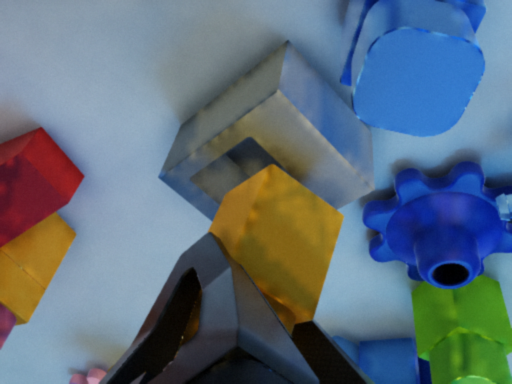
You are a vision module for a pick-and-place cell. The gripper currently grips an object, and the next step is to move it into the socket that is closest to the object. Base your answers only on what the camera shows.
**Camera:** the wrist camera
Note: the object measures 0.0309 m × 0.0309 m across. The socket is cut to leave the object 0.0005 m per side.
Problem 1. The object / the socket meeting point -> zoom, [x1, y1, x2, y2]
[110, 10, 420, 320]
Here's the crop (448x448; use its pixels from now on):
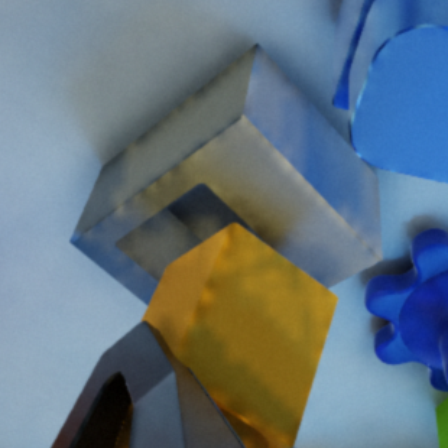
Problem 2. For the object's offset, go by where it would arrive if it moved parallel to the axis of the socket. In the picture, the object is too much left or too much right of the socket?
Too much right
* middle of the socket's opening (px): [200, 253]
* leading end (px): [249, 281]
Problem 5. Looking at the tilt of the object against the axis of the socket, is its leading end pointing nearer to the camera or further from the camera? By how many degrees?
nearer, 14 degrees
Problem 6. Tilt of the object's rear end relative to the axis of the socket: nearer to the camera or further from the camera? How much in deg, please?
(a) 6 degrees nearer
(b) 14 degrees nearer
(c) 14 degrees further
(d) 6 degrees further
c
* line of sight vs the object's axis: 58 degrees
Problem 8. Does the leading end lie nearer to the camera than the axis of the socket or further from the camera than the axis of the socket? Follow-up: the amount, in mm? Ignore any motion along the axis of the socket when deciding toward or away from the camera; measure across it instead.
nearer, 6 mm
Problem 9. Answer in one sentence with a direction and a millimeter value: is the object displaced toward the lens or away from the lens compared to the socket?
It is displaced 6 mm toward the lens.
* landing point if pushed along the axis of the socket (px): [254, 246]
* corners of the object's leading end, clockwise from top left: [165, 266], [234, 220], [341, 297], [261, 331]
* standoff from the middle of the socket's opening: 13 mm
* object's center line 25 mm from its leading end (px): [213, 372]
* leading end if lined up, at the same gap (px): [192, 287]
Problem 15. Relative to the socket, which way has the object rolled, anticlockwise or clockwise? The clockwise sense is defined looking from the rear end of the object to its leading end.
anticlockwise
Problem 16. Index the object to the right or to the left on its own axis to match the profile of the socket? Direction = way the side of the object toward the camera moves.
right
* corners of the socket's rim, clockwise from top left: [113, 243], [202, 181], [289, 264], [198, 315]
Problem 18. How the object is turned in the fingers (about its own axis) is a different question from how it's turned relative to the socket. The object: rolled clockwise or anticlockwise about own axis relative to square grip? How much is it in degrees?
anticlockwise, 10 degrees
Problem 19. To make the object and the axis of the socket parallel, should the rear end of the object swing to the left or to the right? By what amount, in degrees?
right, 10 degrees
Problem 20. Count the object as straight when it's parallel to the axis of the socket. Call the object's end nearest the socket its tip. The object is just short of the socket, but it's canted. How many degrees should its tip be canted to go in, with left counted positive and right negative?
+10°
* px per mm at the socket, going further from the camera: 2.9
